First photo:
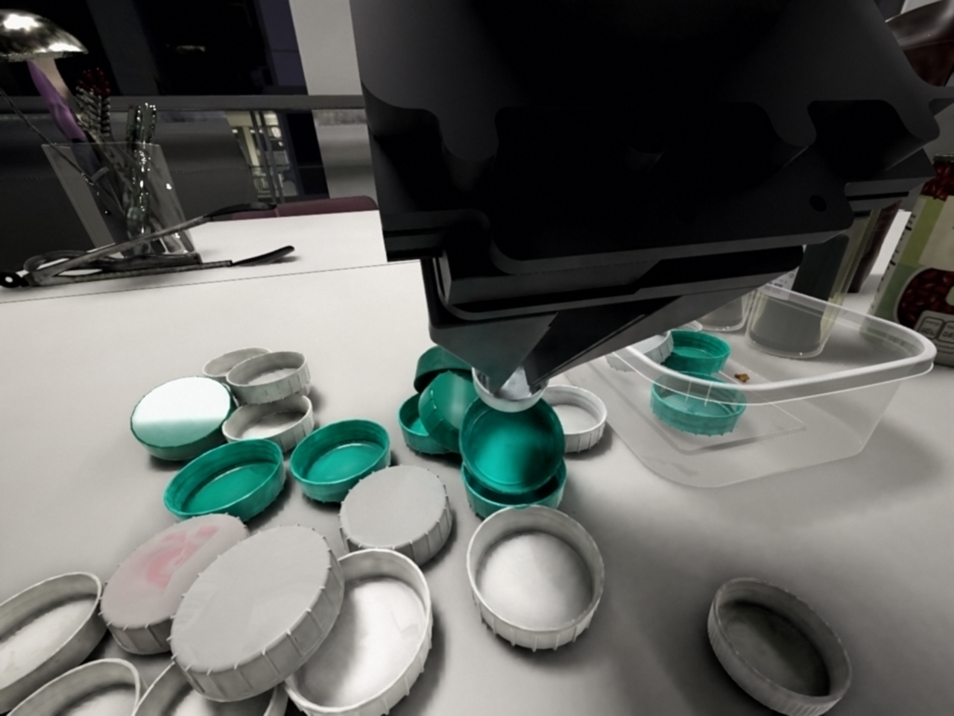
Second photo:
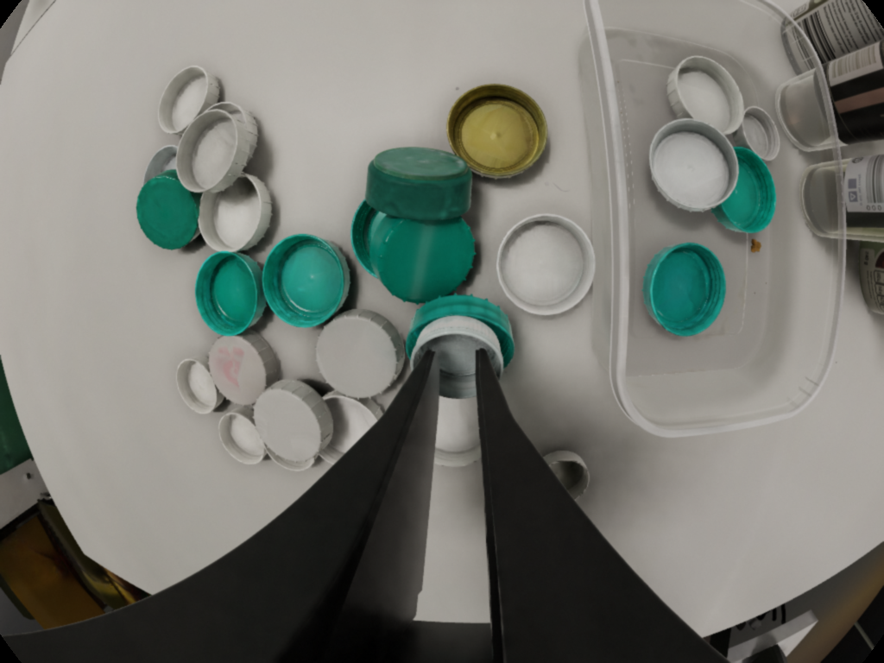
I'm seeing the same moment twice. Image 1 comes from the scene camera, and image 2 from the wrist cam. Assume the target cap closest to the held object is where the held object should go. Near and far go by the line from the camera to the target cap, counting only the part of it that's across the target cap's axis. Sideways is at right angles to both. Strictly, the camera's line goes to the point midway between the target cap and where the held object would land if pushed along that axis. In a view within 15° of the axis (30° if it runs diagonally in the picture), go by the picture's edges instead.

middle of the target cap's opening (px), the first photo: (512, 436)
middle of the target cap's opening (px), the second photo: (459, 352)
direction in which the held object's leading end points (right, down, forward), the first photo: [-0.03, 0.60, 0.80]
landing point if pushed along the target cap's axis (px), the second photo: (459, 321)
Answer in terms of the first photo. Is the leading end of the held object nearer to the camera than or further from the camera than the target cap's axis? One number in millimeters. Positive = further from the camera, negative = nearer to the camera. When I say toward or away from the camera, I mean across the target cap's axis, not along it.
14.5
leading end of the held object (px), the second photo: (458, 346)
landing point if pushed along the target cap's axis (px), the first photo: (504, 393)
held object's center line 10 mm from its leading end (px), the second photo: (456, 368)
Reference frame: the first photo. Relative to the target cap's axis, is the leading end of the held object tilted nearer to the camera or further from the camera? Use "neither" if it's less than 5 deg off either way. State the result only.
nearer
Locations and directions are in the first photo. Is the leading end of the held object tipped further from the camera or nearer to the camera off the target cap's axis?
nearer
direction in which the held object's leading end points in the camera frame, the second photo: [0.09, -0.63, 0.77]
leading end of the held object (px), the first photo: (508, 383)
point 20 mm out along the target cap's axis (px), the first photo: (521, 420)
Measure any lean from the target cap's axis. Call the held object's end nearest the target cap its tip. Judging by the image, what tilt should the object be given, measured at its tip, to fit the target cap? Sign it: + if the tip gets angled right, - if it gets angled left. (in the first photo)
-7°
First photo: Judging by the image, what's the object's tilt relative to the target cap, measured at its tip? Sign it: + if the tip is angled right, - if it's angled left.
7°
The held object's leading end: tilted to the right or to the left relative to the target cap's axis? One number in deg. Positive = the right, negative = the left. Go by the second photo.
1
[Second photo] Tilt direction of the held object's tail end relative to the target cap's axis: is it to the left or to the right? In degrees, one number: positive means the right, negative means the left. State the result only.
-1
